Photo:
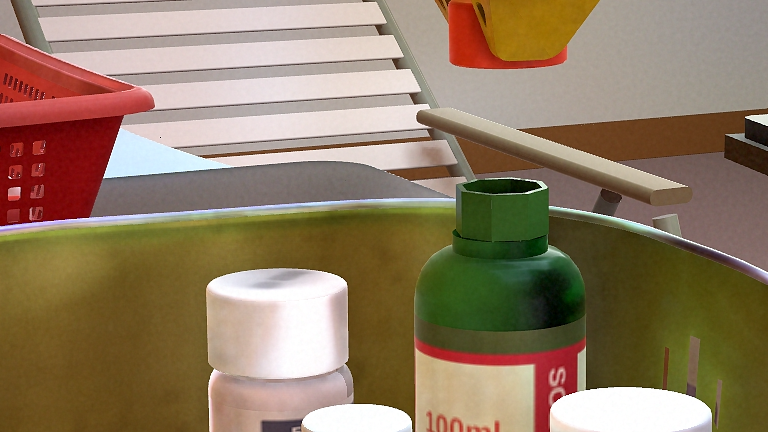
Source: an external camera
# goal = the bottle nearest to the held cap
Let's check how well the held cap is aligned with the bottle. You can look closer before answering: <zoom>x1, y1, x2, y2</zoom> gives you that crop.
<zoom>400, 20, 650, 270</zoom>
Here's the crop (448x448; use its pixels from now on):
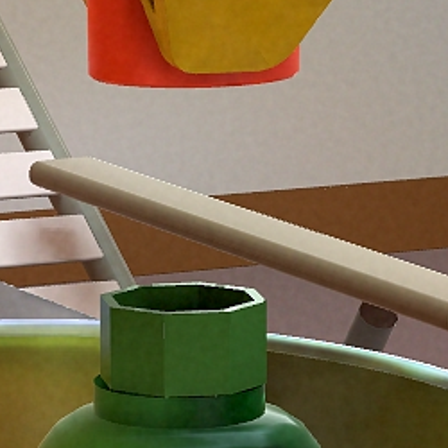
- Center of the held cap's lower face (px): [193, 75]
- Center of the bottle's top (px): [183, 297]
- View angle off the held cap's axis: 83°
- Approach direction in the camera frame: [0.01, 0.98, 0.20]
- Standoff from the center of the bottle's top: 29.2 mm
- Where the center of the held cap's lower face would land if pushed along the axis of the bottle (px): [193, 296]

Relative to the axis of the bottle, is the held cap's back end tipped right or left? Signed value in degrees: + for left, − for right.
+1

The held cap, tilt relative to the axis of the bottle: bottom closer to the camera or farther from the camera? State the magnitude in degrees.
0°

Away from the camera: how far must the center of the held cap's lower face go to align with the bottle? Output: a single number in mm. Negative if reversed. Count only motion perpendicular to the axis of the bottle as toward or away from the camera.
-0.7
